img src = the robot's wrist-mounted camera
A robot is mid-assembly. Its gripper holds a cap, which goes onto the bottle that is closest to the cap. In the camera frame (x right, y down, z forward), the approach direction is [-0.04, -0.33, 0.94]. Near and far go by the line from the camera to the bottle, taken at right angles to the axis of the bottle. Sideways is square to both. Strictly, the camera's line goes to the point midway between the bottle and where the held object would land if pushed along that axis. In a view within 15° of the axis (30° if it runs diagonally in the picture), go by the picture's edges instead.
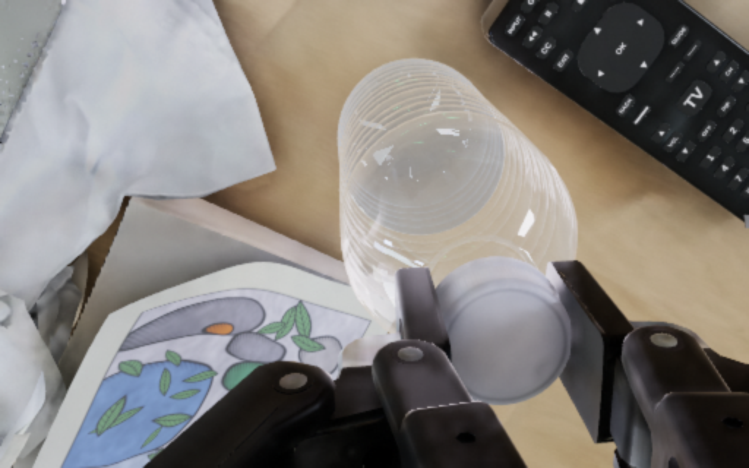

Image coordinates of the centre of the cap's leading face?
[492, 320]

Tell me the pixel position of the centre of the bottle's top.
[481, 295]

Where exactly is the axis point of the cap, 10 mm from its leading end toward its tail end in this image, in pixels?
[502, 341]

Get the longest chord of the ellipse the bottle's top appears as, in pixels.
125 px

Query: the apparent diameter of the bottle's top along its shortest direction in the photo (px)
113 px

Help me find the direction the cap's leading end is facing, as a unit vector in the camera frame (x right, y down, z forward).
[-0.05, -0.31, 0.95]

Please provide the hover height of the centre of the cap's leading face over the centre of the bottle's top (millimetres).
13.4 mm

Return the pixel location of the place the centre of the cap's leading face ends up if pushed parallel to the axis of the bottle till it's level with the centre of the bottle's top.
[481, 294]

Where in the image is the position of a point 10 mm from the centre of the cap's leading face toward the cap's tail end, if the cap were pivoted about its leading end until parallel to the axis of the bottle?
[502, 342]

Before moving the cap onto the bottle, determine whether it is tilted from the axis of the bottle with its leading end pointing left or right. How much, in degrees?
left, 1°

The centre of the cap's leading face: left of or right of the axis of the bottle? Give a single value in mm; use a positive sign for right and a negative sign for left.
0.1

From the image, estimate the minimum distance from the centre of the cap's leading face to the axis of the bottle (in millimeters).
0.1 mm

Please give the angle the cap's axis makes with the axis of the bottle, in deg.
1°
